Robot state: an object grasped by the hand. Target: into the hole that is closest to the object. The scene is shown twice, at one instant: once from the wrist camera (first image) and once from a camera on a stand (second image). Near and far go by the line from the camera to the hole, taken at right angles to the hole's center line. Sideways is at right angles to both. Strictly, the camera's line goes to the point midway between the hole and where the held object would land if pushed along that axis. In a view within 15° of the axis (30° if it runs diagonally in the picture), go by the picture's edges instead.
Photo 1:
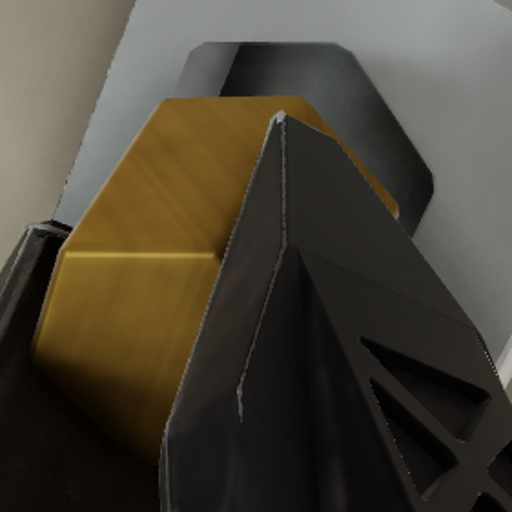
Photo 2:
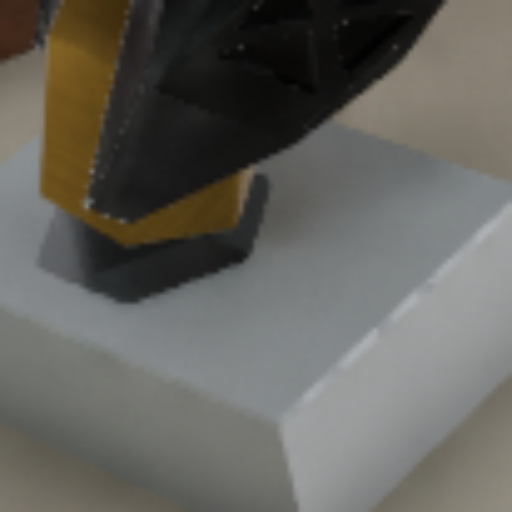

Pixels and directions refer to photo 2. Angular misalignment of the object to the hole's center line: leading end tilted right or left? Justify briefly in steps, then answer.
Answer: Leading end at x=147, y=183
10 mm back along its center line: x=153, y=101
If it were straight, that would be at x=127, y=103
The difference has a component of 26.4 px right
At about 10.24 px/mm, that's 26.4 / 10.24 = 2.6 mm
Its back end leans asin(2.6 / 10) = 15° that way, so its leading end points left
So: left

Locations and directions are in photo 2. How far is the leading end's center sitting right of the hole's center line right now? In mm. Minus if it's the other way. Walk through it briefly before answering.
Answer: Leading end at x=147, y=183, hole at x=154, y=222
Gap along the axis ≈ 4.8 mm
Pushed straight in, it lands at x=157, y=221
Its miss has a component of 3.1 px right
Scale that way ≈ 10.0 px/mm
Offset = 3.1 / 10.0 = 0.3 mm
So: 0.3
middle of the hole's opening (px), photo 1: x=285, y=177
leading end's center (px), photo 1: x=262, y=202
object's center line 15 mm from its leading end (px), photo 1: x=196, y=322
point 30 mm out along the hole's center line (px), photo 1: x=102, y=328
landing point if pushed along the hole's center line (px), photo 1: x=287, y=181
